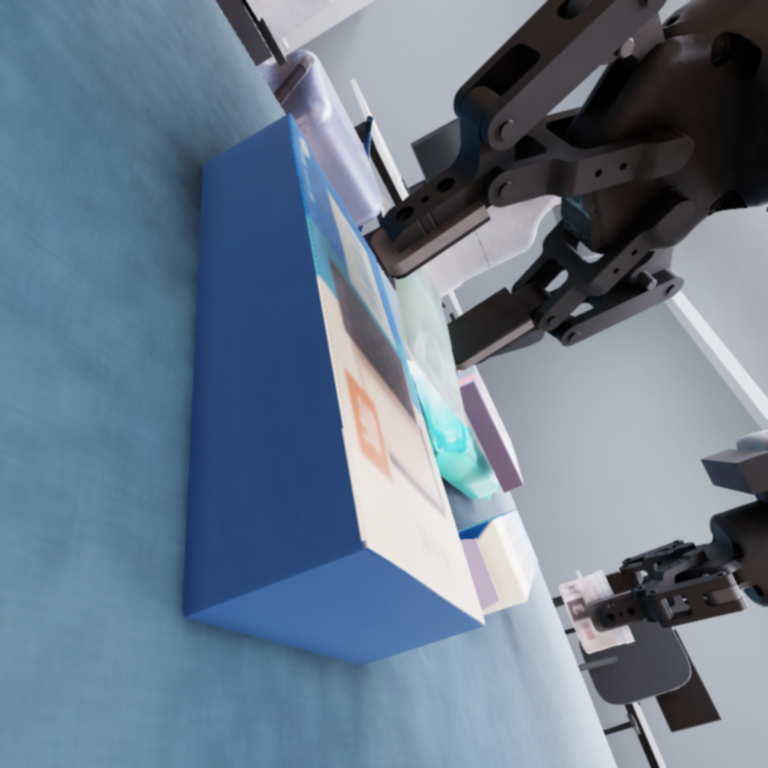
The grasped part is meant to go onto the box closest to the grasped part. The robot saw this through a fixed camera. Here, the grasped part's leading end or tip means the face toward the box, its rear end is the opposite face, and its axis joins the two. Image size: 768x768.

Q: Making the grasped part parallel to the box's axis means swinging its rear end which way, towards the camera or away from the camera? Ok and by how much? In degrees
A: Away, 7 degrees
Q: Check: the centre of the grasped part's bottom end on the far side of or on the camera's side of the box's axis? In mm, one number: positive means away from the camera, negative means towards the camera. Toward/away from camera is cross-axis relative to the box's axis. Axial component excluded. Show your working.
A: Leading end at [421, 309], box at [375, 331]
Gap along the axis ≈ 20.6 mm
Pushed straight on, it lands at [374, 331]
Its miss has a component of 0.5 px towards the camera
Scale that way ≈ 0.46 px/mm
Offset = 0.5 / 0.46 = 1.1 mm
Answer: -1.1
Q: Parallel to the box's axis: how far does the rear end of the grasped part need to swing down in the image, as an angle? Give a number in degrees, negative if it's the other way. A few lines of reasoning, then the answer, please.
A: Leading end at [421, 309]
10 mm back along its center line: [444, 299]
If it were straight, that would be at [444, 298]
The difference has a component of 1.0 px down in the image
At about 2.59 px/mm, that's 1.0 / 2.59 = 0.4 mm
Its rear end leans asin(0.4 / 10) = 2° that way, so its leading end points up in the image
Answer: -2
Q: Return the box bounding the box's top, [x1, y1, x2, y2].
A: [289, 110, 488, 624]
